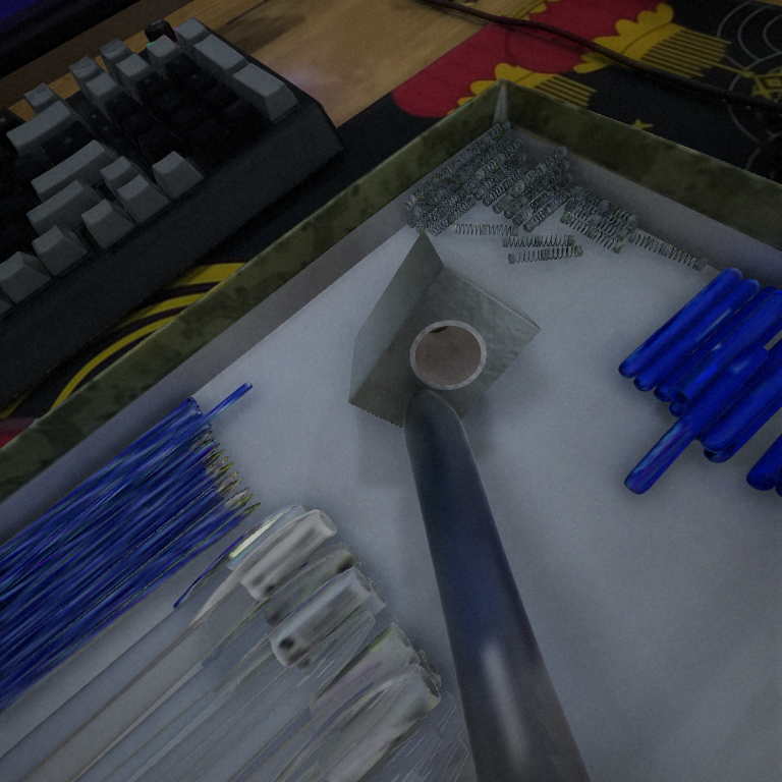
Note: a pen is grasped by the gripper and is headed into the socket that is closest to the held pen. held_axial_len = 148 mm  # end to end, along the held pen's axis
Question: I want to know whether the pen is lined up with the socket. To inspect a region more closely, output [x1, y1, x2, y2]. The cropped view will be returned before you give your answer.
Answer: [300, 280, 610, 590]
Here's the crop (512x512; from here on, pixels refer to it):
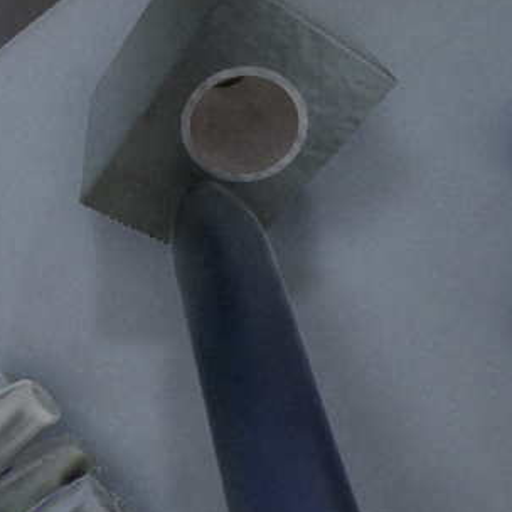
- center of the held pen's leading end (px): (203, 196)
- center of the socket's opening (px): (244, 127)
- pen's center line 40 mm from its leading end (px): (277, 449)
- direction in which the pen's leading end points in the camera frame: [-0.11, -0.60, 0.79]
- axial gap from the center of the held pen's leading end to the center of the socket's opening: 0.33 cm
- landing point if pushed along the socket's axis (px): (200, 184)
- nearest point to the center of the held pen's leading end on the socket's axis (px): (248, 138)

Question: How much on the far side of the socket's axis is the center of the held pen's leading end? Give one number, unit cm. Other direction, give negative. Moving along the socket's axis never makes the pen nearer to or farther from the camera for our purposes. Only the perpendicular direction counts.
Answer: 0.76

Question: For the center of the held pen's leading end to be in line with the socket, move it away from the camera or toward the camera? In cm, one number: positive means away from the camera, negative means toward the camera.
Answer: -0.76

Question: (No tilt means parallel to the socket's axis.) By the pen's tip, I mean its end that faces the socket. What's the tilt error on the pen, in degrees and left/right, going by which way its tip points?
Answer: 3° left

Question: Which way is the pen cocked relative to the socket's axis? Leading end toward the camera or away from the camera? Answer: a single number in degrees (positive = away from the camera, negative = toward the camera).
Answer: -5

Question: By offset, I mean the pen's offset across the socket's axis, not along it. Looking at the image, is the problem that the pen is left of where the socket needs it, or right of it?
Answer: It's left of it.
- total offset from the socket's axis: 1.12 cm
